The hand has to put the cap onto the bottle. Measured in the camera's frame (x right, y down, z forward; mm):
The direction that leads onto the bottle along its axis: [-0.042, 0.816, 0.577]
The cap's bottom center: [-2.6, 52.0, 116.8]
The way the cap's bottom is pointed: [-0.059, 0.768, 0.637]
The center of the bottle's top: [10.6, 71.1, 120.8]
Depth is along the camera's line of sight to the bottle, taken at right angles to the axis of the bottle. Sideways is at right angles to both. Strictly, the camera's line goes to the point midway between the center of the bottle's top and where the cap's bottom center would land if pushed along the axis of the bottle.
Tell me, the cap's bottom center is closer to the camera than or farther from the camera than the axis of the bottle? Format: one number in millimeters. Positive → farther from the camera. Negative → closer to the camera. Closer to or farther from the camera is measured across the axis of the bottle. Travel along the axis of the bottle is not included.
6
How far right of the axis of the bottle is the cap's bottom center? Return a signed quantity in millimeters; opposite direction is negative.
-15
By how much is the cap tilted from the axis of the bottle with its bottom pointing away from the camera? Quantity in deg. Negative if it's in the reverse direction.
4
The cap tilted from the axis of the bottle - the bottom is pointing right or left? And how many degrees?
left, 2 degrees
